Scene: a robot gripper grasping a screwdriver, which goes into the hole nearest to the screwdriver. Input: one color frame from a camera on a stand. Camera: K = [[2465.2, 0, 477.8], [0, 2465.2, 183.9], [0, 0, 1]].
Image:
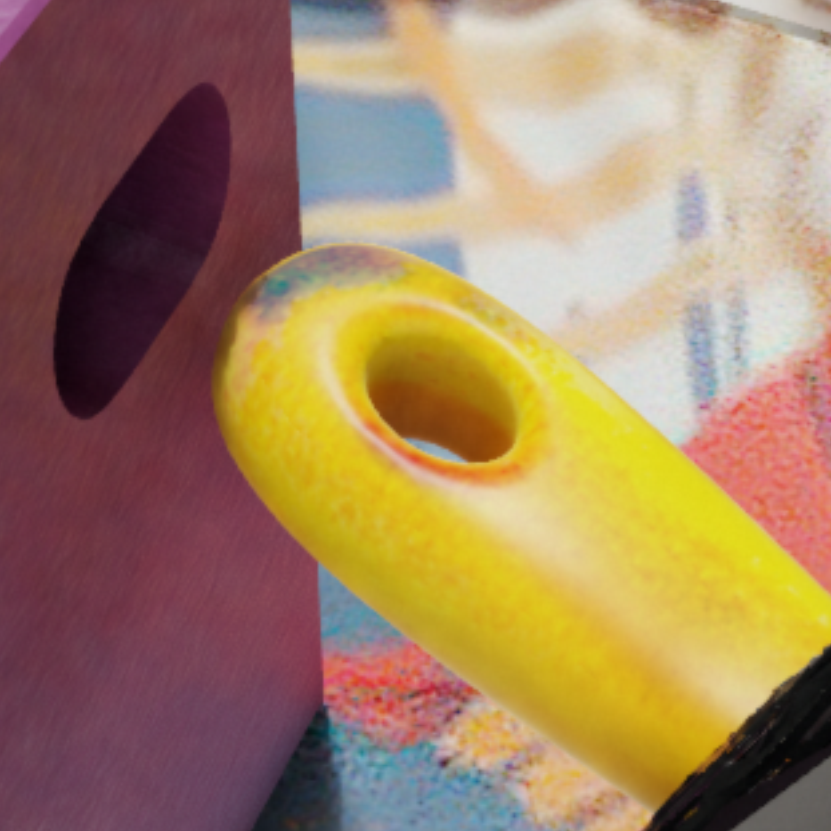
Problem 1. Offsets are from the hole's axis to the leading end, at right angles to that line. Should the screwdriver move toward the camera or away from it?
toward

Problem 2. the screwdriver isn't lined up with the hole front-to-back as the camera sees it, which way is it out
back, away from the camera

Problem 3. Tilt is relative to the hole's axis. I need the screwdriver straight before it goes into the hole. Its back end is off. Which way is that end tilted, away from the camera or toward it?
Toward the camera.

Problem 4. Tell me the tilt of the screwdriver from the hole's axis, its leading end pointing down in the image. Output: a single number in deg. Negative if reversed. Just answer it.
-17

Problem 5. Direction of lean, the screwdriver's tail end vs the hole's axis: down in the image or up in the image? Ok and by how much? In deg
Down, 17°
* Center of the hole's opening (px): (147, 250)
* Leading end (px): (246, 295)
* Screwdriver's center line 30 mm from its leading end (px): (608, 594)
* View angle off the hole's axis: 69°
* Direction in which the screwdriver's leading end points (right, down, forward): [-0.74, -0.57, 0.36]
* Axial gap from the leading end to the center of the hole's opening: 2.0 mm
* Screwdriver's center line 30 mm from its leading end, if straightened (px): (692, 463)
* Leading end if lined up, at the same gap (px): (177, 262)
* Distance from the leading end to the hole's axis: 13.7 mm
